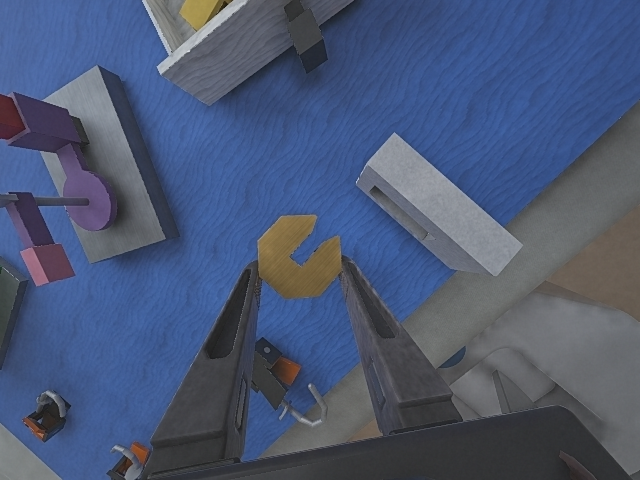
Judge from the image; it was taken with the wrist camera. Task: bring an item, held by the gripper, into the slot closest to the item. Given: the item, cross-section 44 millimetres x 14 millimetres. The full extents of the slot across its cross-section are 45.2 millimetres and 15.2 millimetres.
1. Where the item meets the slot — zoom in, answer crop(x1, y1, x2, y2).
crop(260, 100, 500, 340)
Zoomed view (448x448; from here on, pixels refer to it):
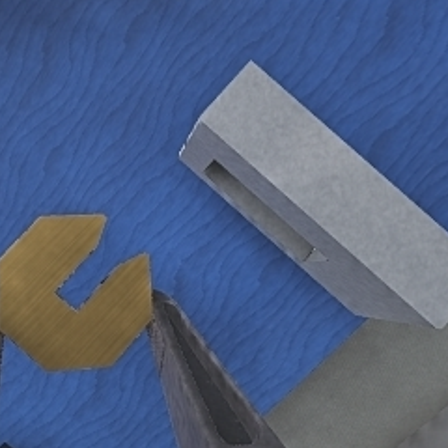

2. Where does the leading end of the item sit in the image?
[123, 238]

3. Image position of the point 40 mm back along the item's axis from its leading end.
[34, 336]

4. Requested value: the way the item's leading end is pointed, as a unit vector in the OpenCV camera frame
[0.66, -0.74, 0.14]

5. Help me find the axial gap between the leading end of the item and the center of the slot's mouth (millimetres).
35.2 mm

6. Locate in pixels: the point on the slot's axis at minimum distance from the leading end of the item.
[187, 296]

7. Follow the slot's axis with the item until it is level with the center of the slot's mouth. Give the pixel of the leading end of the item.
[198, 155]

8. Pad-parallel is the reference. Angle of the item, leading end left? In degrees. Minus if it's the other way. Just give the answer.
-45

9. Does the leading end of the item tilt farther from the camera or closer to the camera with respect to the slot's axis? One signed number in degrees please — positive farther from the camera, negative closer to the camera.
+6

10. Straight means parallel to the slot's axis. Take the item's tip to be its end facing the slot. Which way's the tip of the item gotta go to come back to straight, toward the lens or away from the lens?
Toward

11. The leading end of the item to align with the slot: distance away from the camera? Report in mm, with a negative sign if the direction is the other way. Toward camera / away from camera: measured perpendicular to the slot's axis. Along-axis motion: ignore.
+3.4

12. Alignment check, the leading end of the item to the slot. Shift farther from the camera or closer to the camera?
farther
